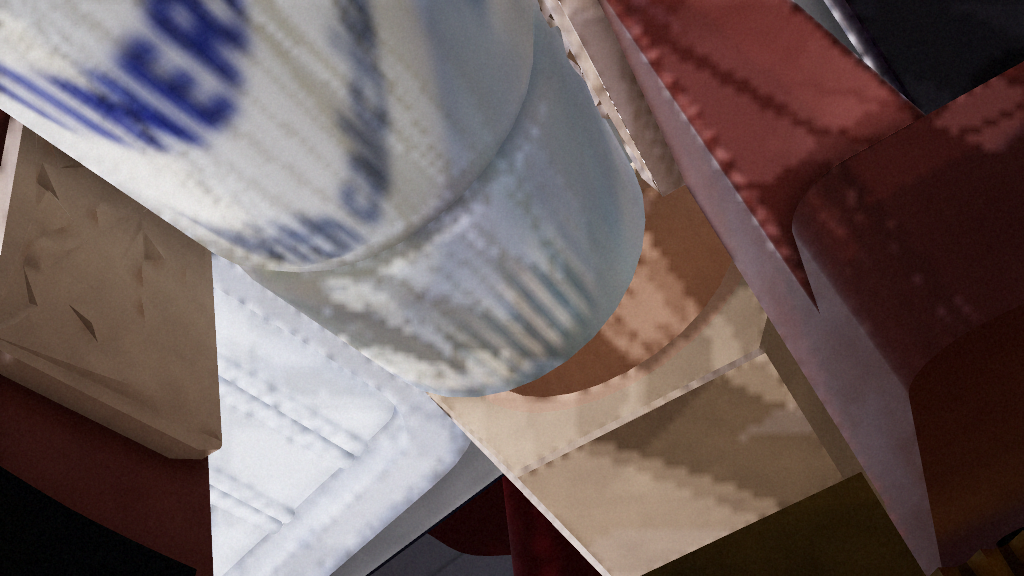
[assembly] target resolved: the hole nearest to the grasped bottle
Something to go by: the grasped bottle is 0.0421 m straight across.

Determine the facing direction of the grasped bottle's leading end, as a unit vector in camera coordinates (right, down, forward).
[0.43, 0.45, 0.78]
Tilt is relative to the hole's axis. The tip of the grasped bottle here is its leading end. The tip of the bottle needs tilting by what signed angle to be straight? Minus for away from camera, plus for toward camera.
+22.9°
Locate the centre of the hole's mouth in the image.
x=599, y=282
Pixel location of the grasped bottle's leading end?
x=498, y=254
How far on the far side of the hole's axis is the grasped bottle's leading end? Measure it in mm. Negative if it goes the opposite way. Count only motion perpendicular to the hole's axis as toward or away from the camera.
-9.5
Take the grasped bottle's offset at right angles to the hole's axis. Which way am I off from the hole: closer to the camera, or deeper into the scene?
Closer to the camera.
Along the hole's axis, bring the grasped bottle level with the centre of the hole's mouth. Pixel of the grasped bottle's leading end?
x=571, y=346
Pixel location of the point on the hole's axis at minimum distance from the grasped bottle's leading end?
x=533, y=191
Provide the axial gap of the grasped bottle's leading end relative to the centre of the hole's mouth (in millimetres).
19.2
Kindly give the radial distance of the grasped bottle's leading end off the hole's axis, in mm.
13.3
